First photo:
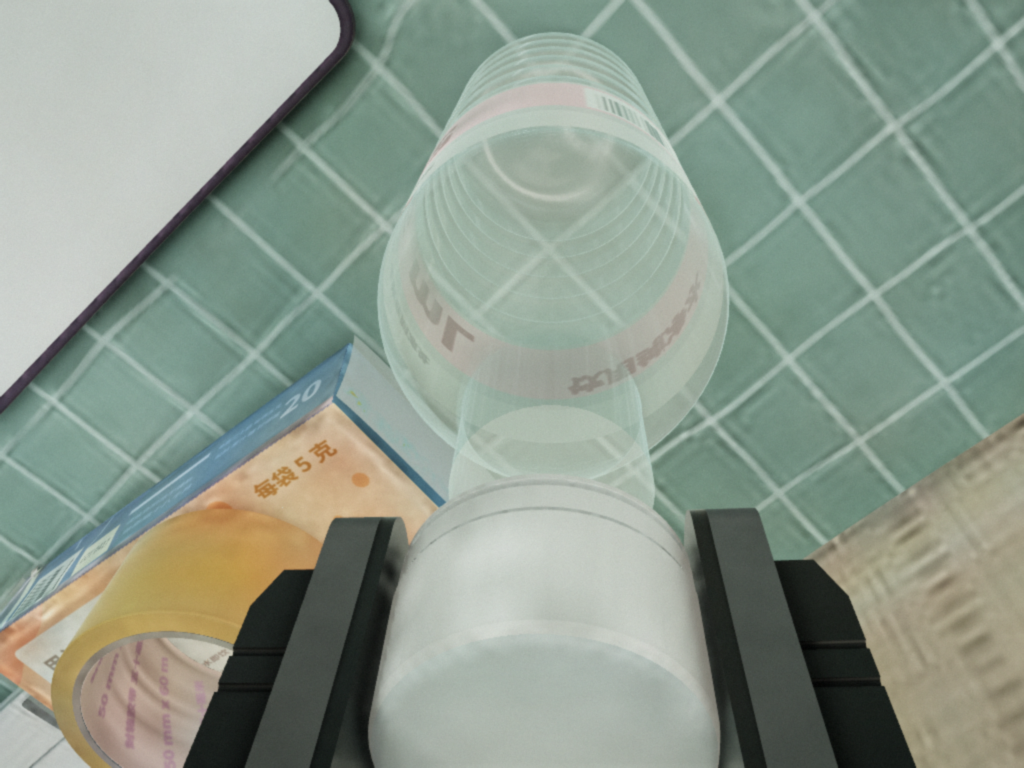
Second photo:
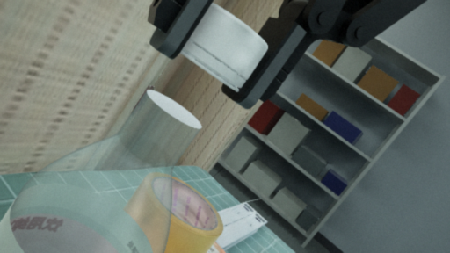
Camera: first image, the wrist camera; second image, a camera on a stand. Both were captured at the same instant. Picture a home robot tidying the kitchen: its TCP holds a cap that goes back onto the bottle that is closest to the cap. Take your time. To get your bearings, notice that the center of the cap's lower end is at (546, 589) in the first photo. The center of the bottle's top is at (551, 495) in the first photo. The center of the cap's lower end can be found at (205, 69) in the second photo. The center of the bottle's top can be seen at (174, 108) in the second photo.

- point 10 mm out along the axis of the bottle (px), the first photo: (550, 544)
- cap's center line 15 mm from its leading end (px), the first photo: (544, 705)
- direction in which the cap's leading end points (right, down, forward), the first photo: [0.05, -0.51, 0.86]
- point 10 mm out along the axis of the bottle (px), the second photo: (189, 88)
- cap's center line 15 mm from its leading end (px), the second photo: (227, 36)
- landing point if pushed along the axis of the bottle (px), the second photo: (176, 110)
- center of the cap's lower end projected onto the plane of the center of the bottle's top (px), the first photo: (547, 484)
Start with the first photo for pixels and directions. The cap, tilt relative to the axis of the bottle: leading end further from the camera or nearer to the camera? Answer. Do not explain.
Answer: nearer
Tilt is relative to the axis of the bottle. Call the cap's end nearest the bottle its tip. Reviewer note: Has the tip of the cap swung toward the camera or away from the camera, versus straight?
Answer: The tip has swung 3° toward the camera.
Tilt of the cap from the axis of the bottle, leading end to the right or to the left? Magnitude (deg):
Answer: 0°
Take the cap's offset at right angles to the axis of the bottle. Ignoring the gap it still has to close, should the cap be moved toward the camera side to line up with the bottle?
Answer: No
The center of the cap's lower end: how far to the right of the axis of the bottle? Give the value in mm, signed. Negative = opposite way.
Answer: 0
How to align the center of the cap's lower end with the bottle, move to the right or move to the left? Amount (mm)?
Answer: 0 mm
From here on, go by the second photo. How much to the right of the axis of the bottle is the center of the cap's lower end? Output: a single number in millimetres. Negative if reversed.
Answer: 1
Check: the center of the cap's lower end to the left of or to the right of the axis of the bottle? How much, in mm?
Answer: 1 mm right
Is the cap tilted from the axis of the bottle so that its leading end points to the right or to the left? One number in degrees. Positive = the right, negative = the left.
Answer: 1
